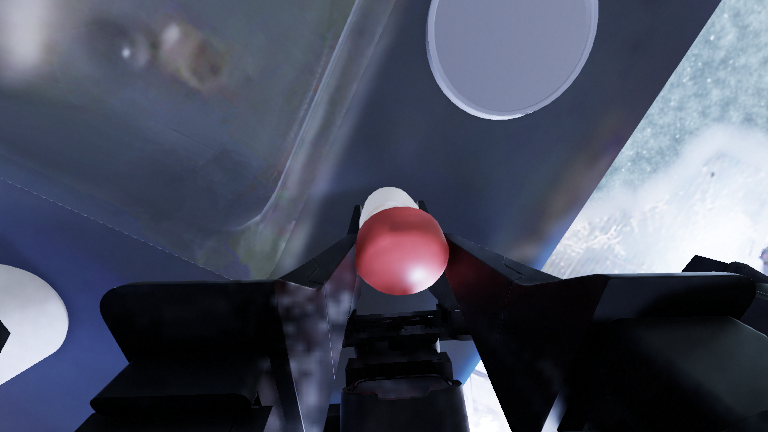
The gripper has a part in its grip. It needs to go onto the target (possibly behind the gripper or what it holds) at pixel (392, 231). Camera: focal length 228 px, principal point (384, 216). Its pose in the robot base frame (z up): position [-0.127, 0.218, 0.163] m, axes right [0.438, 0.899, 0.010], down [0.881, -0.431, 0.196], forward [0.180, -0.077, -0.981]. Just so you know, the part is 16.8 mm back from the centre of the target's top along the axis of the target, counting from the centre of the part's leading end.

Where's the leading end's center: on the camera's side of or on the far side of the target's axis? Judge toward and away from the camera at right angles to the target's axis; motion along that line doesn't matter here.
far side
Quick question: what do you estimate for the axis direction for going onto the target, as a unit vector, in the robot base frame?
[0.00, 0.00, -1.00]
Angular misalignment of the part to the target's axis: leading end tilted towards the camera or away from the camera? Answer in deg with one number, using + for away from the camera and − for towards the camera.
-22
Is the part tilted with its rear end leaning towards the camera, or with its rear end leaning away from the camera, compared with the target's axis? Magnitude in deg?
away, 22 deg
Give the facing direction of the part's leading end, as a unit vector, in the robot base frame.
[-0.35, 0.14, -0.93]
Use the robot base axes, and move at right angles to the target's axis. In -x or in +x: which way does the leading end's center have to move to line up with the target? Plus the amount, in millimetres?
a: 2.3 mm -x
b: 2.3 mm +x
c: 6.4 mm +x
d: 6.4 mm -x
a
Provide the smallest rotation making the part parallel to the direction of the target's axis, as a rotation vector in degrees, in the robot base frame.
[-8, -21, 0]
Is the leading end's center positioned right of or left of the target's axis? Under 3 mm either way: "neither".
neither
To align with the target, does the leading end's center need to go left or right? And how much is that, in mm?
left, 2.1 mm
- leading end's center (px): (399, 243)
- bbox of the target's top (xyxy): [362, 201, 422, 260]
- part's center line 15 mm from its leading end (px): (402, 265)
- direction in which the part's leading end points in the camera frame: [-0.04, -0.55, 0.83]
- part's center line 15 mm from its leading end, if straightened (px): (402, 254)
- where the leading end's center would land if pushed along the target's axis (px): (397, 233)
